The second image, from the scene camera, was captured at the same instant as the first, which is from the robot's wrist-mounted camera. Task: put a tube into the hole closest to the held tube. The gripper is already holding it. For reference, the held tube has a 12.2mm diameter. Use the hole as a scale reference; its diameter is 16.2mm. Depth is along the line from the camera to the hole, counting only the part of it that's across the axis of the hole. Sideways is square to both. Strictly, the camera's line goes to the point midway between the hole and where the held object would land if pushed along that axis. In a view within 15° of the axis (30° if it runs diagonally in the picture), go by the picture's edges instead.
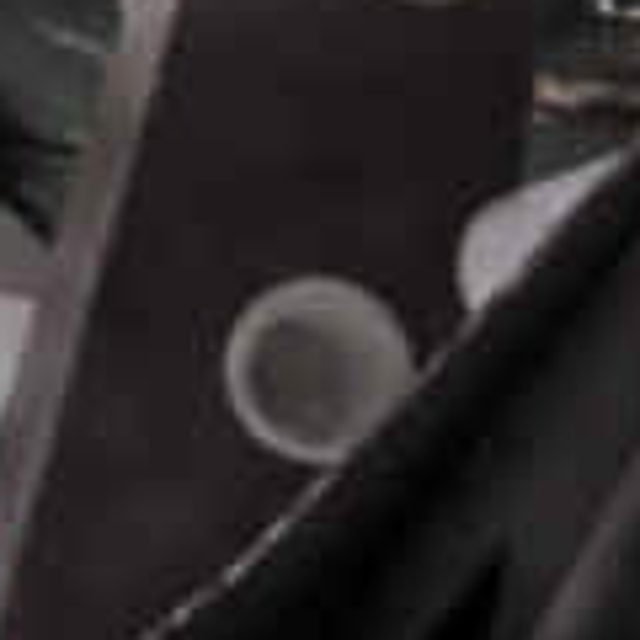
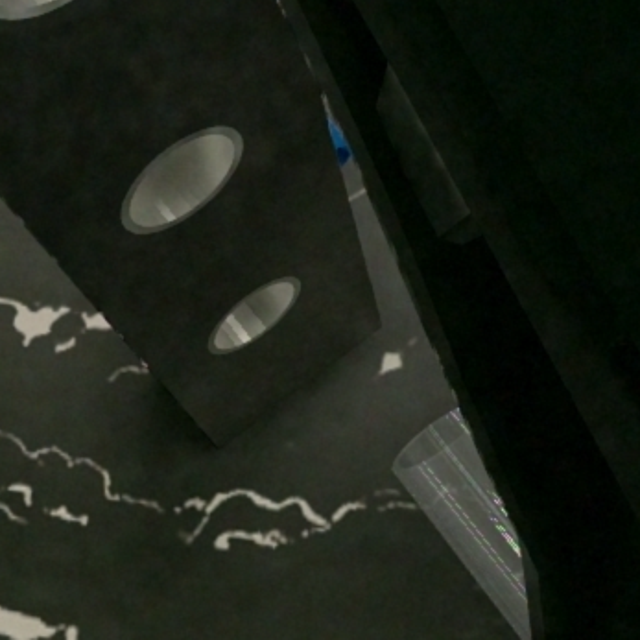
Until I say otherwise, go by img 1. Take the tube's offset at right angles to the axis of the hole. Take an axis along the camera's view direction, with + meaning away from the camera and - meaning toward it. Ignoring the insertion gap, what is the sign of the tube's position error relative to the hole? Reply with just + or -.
-

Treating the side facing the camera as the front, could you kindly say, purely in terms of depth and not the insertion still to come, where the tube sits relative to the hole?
In front of it

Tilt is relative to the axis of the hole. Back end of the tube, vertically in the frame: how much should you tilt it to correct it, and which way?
3°, up

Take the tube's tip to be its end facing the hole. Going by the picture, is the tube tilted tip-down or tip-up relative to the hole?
tip-up

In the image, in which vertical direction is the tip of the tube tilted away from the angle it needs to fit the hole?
Up
